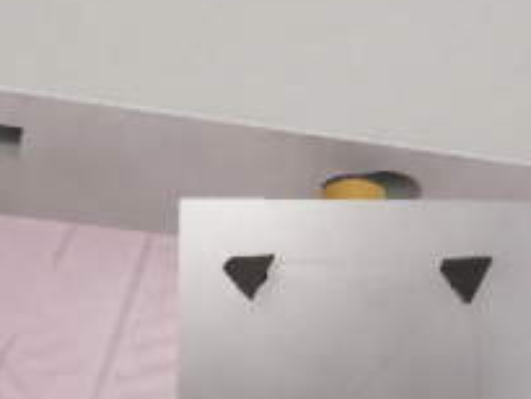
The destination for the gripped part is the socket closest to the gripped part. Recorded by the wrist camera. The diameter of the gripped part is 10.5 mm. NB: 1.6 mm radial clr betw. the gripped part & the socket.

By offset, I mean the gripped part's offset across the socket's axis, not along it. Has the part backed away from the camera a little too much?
No
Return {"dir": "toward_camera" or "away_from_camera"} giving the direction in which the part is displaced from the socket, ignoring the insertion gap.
{"dir": "toward_camera"}
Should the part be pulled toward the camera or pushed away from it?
pushed
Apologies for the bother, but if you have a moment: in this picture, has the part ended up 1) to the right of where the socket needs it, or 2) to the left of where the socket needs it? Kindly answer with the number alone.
2
